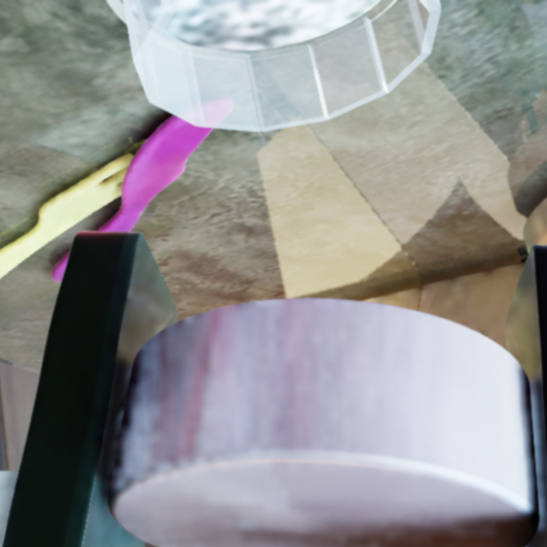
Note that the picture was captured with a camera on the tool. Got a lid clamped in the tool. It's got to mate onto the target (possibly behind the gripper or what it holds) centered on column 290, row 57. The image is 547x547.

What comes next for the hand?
Swing the lid's tail end 14° to the right and 16° away from the viewer, pivoting on its leading end. Move the lid 3.6 mm to the right and 1.7 mm toward the viewer. Then slide it straight on.
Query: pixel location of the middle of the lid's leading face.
[330, 395]
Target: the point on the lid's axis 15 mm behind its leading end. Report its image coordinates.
[323, 532]
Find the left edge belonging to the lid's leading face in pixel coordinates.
[141, 394]
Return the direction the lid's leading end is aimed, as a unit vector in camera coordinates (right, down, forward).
[0.04, -0.86, 0.50]
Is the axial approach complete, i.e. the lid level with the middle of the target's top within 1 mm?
no
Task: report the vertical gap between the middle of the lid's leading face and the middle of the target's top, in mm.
40.7 mm
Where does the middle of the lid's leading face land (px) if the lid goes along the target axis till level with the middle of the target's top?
[263, 70]
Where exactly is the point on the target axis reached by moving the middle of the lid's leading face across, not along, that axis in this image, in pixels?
[363, 385]
